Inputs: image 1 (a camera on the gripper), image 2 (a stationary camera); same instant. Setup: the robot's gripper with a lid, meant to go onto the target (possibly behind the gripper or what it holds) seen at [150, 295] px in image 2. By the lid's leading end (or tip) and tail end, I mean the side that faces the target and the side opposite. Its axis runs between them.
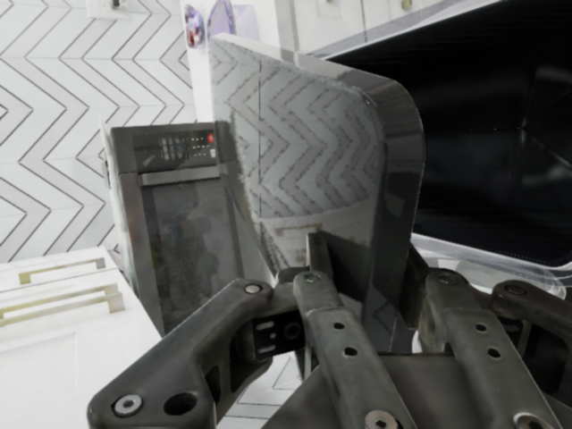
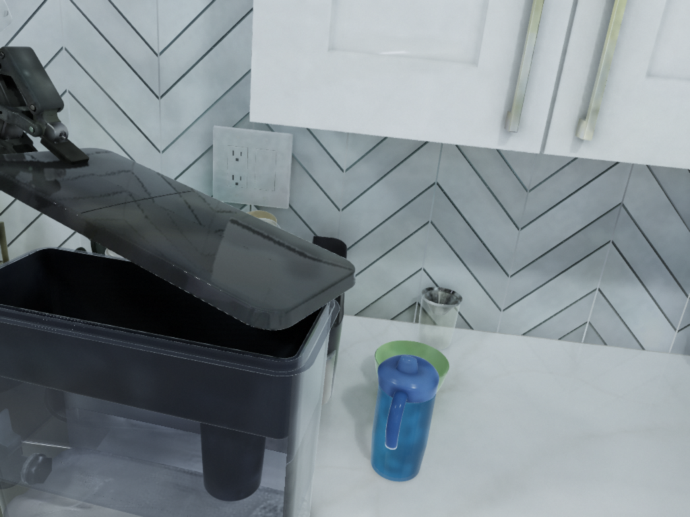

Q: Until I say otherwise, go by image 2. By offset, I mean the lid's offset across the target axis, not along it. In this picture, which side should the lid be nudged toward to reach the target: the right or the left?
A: It should be nudged toward the left.
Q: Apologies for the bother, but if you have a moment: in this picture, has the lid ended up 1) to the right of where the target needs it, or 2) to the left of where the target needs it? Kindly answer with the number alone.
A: 1
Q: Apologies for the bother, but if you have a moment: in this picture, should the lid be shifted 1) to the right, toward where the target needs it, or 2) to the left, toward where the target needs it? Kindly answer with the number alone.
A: 2
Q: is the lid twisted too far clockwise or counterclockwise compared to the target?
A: clockwise
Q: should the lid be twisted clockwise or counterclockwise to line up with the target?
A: counterclockwise
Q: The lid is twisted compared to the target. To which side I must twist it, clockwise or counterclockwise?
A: Counterclockwise
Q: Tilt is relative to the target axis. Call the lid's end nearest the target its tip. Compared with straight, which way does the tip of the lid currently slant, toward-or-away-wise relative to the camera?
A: Away from the camera
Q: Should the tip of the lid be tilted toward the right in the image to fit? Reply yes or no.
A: yes
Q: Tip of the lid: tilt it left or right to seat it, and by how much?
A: Right by 9°
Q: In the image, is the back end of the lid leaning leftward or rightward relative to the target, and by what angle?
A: Rightward, 9°
